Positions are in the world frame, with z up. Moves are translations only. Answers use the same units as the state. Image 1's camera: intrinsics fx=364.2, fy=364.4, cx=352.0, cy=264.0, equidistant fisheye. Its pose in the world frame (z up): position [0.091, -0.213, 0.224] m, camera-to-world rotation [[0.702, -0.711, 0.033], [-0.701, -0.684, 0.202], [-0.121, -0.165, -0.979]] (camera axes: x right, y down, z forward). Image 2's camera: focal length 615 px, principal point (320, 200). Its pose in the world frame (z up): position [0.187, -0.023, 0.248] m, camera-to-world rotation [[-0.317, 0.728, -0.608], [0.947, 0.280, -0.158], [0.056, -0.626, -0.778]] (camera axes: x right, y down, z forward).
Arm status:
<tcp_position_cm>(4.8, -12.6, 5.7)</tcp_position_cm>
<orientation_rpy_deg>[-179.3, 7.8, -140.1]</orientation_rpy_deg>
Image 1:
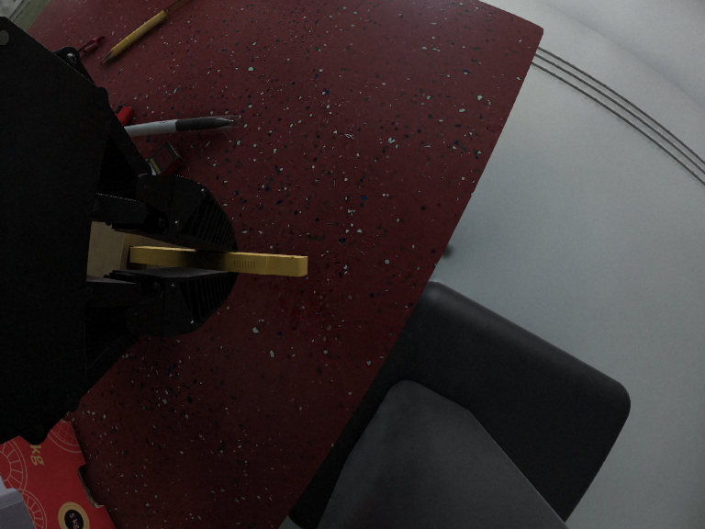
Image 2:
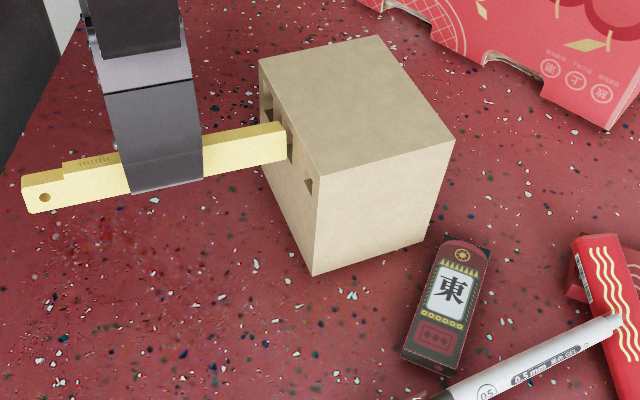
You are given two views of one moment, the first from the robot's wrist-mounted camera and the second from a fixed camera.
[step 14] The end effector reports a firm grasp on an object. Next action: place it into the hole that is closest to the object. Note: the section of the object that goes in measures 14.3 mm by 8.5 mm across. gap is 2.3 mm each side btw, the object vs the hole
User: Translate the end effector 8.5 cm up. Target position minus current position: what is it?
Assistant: (0.0, 0.0, 8.5)
